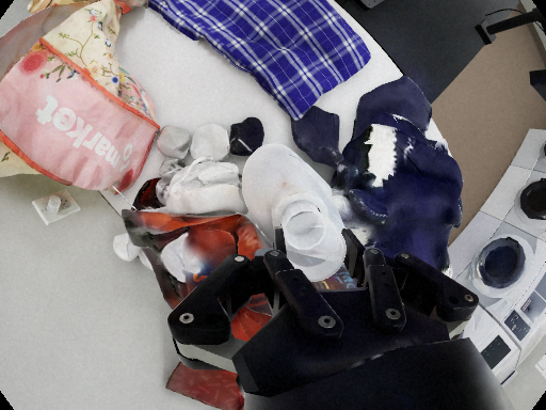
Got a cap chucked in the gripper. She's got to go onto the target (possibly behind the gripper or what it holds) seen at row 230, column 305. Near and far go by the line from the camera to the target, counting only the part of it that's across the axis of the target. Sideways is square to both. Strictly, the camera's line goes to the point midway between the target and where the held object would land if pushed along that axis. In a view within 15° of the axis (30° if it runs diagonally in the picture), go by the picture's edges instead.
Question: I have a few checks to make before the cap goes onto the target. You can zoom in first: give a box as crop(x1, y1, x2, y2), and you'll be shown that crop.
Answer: crop(240, 170, 360, 290)
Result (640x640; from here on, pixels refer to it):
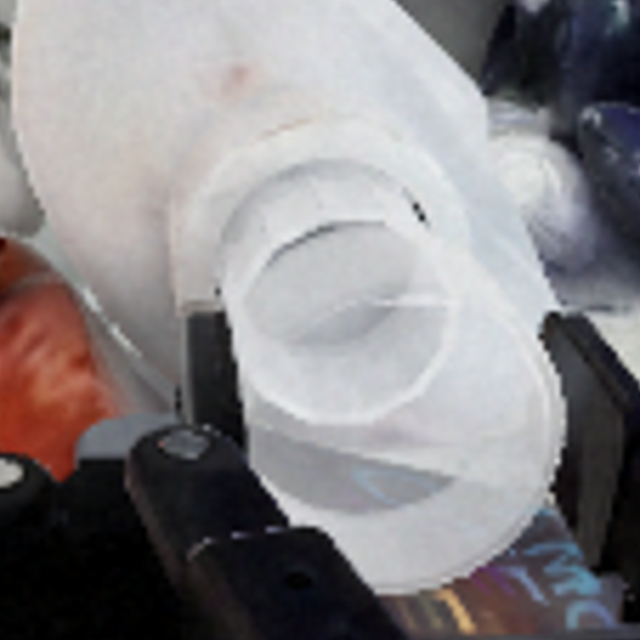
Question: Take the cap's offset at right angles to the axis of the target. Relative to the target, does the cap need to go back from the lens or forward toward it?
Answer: Back from the lens, 4 mm.
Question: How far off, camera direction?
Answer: 4 mm too close to the camera.
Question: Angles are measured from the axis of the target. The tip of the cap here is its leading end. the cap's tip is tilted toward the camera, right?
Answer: no
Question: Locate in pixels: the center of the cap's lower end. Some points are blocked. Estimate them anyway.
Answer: (371, 378)
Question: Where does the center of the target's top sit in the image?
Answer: (347, 320)
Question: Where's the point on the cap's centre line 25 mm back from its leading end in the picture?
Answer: (403, 447)
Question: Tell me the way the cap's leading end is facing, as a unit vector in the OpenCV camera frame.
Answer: [-0.01, -0.20, 0.98]
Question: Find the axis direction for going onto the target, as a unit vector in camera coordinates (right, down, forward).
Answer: [-0.02, -0.27, 0.96]
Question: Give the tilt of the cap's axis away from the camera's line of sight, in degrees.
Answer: 22.7 deg
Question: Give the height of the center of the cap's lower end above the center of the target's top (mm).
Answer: 30 mm
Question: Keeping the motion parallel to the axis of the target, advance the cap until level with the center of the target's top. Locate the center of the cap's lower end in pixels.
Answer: (340, 302)
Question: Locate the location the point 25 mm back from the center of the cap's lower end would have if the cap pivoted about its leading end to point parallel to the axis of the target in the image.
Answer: (404, 460)
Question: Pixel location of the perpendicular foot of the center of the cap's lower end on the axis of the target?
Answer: (379, 398)
